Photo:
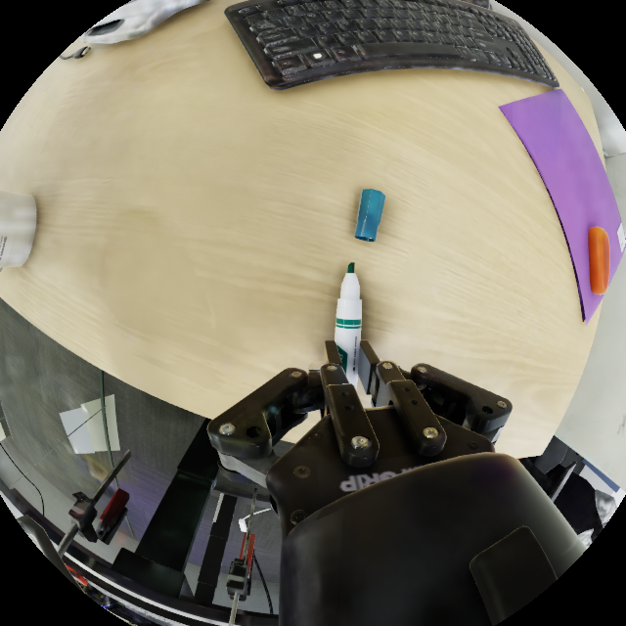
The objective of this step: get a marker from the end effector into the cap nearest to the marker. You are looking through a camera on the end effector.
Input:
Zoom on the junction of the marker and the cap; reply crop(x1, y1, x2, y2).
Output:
crop(310, 220, 410, 320)
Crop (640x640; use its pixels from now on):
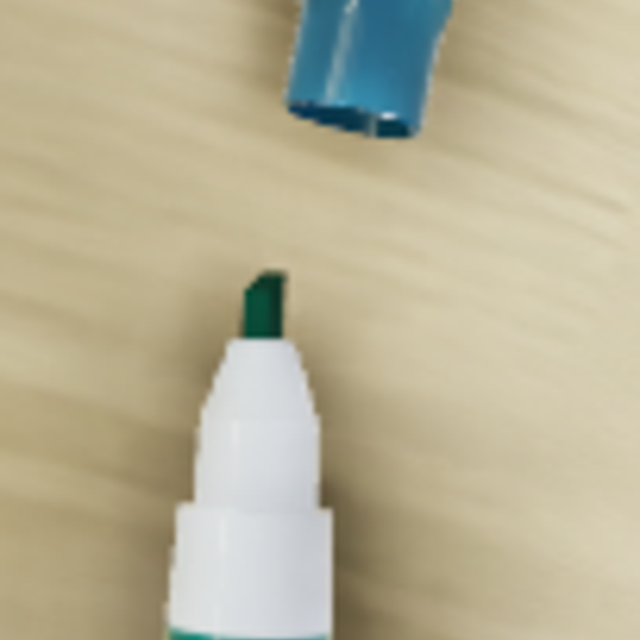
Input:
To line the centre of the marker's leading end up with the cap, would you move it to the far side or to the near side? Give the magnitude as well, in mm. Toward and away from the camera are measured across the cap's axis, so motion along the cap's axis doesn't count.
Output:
Can't tell exactly from this view: somewhere between 9.0 mm to the near side and 5.0 mm to the far side. A closer look or another angle would help.
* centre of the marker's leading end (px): (268, 269)
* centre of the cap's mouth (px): (351, 120)
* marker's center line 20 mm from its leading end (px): (260, 463)
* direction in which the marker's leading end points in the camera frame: [0.04, -0.99, -0.12]
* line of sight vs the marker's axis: 85 degrees
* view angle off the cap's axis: 79 degrees
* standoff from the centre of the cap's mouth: 17.0 mm
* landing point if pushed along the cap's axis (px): (300, 111)
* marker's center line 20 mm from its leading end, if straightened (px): (228, 458)
